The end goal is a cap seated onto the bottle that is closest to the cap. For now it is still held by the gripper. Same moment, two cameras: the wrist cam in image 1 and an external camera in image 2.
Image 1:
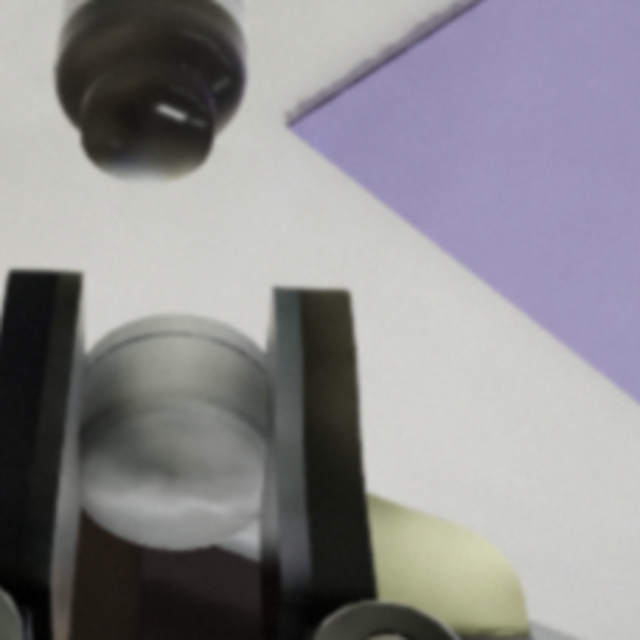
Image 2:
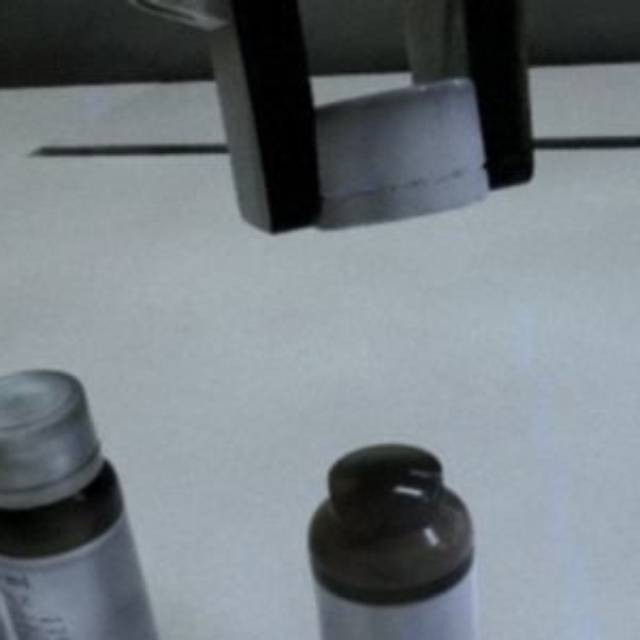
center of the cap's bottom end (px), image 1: (176, 391)
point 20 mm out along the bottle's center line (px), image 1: (139, 269)
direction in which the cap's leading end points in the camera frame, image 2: [0.18, 0.93, 0.32]
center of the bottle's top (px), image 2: (384, 473)
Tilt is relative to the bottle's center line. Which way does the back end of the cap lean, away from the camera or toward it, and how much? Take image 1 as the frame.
Toward the camera, 16 degrees.
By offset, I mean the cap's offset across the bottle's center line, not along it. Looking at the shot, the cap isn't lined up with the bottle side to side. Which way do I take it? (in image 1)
Left
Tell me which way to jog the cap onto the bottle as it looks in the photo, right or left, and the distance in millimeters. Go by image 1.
Left, 5 millimeters
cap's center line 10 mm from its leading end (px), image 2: (387, 126)
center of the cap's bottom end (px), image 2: (400, 213)
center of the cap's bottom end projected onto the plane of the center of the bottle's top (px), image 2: (416, 467)
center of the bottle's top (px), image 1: (146, 139)
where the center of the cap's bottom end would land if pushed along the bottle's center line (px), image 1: (184, 142)
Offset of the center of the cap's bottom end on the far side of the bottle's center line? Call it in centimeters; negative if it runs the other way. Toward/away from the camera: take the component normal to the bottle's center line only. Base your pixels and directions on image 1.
0.0
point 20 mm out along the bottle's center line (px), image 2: (373, 342)
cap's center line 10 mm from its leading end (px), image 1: (173, 456)
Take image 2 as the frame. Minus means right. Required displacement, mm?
5 mm
